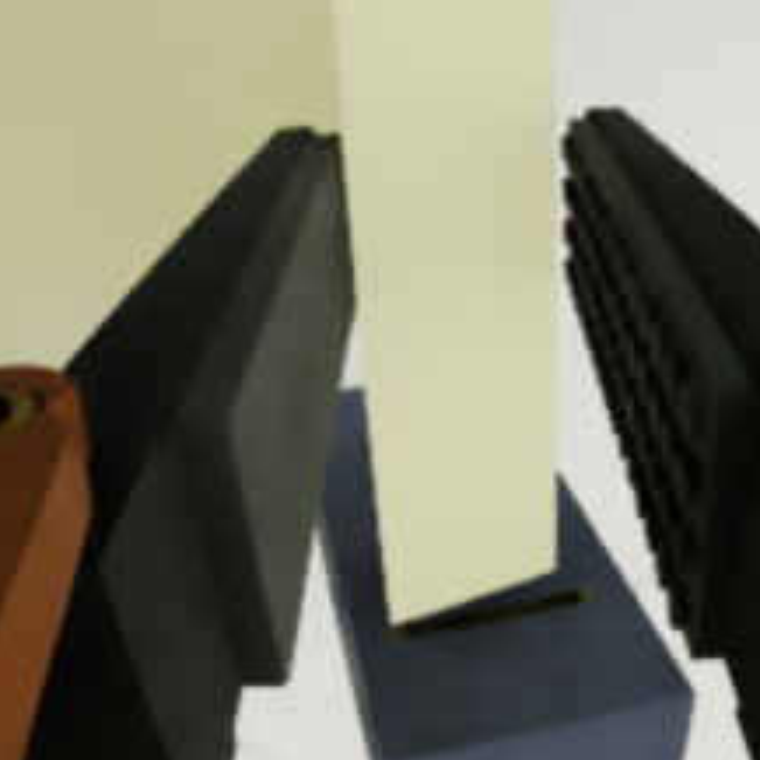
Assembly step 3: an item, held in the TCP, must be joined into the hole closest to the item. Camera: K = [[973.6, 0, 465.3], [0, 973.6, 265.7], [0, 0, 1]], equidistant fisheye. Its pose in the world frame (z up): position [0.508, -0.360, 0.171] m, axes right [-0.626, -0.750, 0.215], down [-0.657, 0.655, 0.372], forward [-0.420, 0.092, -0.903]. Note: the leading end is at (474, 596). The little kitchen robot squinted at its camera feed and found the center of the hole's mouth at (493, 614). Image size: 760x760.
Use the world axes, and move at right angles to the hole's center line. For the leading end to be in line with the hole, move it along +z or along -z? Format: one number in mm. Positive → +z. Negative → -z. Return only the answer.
0.8

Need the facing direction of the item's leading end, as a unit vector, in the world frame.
[-0.79, 0.61, 0.01]

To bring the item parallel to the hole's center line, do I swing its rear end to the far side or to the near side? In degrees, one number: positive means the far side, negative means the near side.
0

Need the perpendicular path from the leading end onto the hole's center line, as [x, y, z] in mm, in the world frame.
[-1.5, -1.9, 0.8]

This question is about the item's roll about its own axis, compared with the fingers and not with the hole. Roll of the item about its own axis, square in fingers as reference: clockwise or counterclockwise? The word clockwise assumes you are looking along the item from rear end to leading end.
Counterclockwise

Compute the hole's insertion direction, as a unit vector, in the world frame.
[-0.79, 0.62, 0.00]

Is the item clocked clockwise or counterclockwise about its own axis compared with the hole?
Counterclockwise
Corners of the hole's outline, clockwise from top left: (400, 625), (577, 589), (584, 602), (404, 639)
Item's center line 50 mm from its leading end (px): (459, 262)
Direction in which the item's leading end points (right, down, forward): [0.04, 0.92, 0.38]
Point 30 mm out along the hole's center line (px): (489, 438)
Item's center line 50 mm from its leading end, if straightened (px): (463, 263)
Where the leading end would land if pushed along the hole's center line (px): (475, 614)
